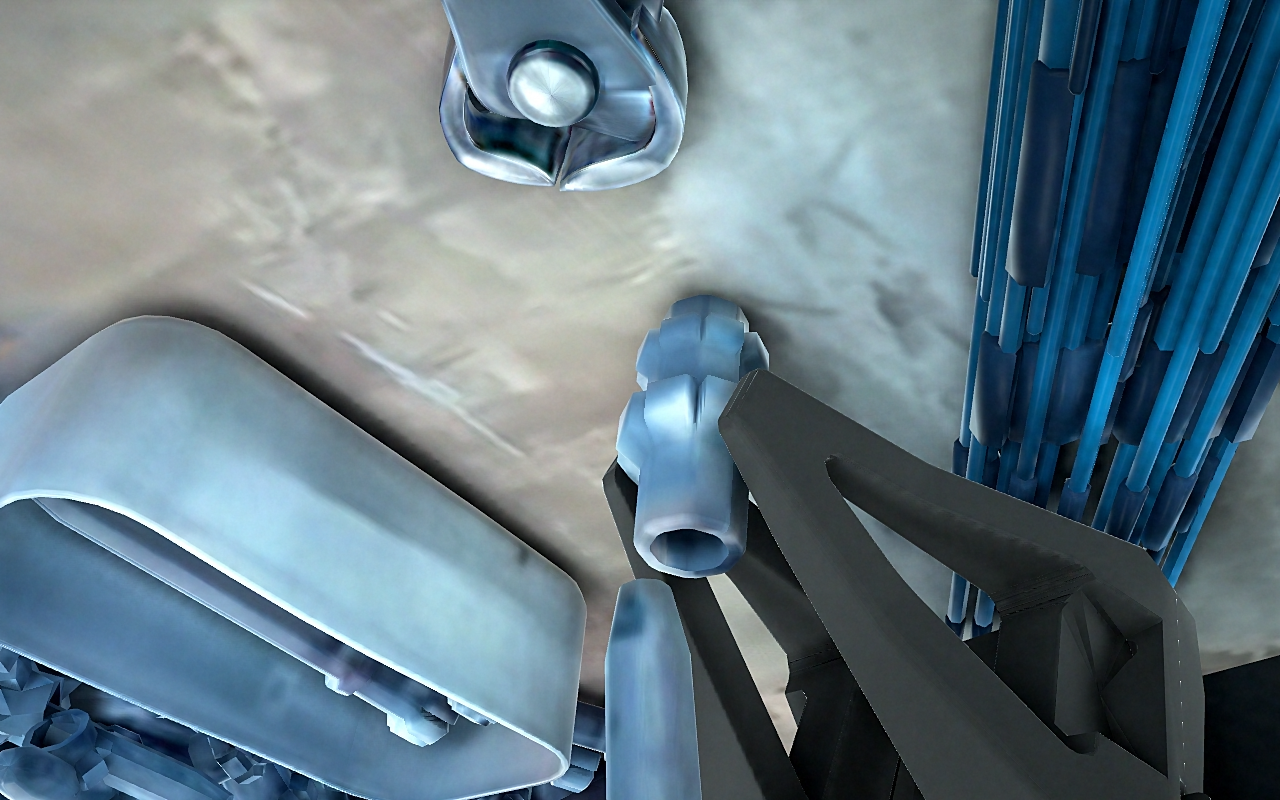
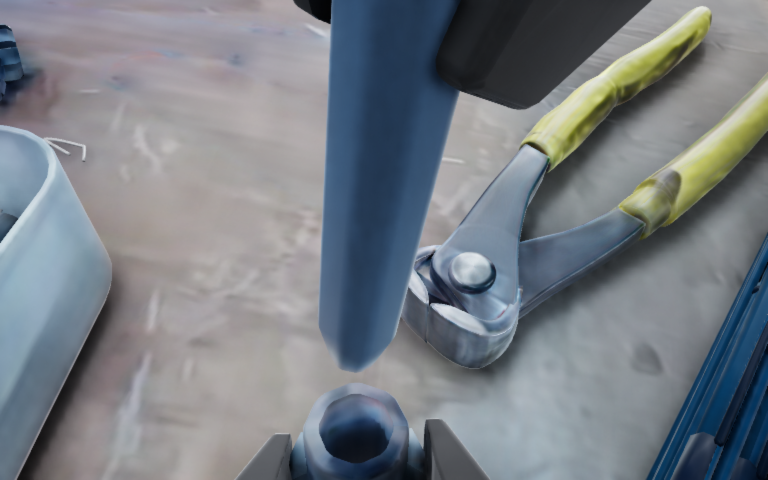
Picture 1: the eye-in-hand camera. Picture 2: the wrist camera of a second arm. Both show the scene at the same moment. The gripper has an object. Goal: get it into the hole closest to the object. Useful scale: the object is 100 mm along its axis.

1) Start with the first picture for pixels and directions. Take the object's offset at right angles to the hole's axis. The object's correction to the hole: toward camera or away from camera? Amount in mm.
Away from camera, 4.4 mm.
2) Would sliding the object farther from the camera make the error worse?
No
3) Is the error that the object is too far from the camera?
No
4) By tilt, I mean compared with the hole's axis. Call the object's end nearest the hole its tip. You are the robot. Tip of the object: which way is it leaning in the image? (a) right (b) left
b
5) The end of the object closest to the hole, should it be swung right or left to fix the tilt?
It should be swung right.
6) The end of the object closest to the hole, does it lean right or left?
It leans left.
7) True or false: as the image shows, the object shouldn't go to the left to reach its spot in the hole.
True
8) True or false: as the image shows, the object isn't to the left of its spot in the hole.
False
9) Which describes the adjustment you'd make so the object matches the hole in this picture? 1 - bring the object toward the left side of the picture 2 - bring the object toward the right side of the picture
2
